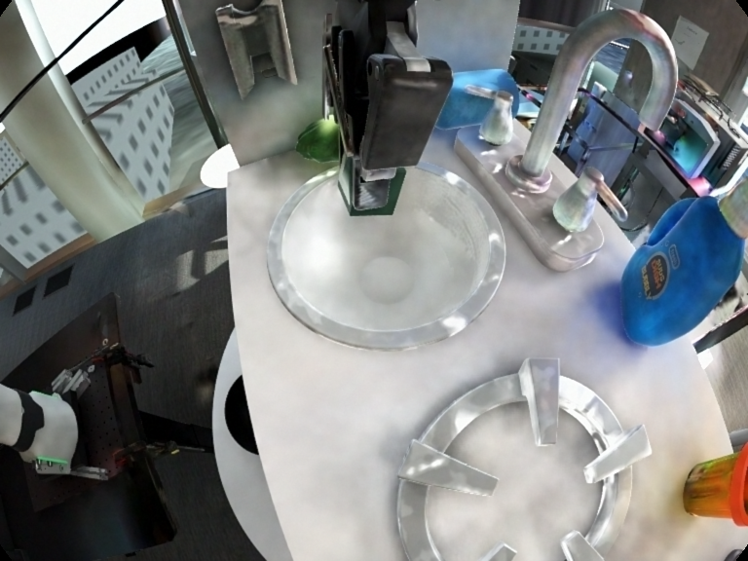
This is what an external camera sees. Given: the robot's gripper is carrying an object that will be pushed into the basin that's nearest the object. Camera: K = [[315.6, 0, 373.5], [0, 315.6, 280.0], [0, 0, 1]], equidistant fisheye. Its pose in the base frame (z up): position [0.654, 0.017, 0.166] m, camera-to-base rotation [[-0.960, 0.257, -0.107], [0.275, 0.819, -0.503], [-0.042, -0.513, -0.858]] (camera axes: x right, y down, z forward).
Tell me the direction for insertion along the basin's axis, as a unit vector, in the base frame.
[0.00, 0.00, -1.00]
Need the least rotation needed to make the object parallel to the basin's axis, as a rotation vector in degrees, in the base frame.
[-6, 17, 0]
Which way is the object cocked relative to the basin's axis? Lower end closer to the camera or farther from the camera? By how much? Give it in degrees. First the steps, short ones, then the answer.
Lower end at (364, 200)
10 mm back along its center line: (366, 188)
If it were straight, that would be at (363, 189)
The difference has a component of 1.6 px farther from the camera
At about 0.98 px/mm, that's 1.6 / 0.98 = 1.6 mm
Its tail end leans asin(1.6 / 10) = 9° that way, so its lower end points closer to the camera
So: Closer, 9°
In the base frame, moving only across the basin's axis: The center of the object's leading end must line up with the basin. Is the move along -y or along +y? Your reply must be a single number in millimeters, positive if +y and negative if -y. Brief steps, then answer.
Move right ≈ 13.6 mm, along [-0.97, 0.23, 0.00]
Move farther from the camera ≈ -23.0 mm, along [-0.23, -0.97, 0.00]
y: 13.6 × 0.23 + -23.0 × -0.97 = 25.4 mm
So: 25.4
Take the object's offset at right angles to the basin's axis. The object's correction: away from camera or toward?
Toward the camera.
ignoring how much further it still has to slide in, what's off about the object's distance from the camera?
it's too far
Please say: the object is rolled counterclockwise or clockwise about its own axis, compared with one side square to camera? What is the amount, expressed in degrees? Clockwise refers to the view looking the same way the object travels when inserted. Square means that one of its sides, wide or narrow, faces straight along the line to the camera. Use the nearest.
Counterclockwise, 24°
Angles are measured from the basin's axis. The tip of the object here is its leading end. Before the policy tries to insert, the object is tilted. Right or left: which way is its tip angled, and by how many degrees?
Left, 15 degrees
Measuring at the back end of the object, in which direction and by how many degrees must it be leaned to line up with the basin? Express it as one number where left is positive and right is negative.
+15°
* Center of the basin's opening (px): (385, 230)
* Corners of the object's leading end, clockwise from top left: (337, 185), (376, 185), (393, 216), (349, 217)
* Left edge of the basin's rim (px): (282, 237)
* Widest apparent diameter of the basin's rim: 208 px
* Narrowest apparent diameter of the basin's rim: 164 px
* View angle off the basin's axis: 40°
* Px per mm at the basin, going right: 1.5
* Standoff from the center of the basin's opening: 7.2 mm
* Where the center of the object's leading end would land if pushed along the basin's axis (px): (364, 207)
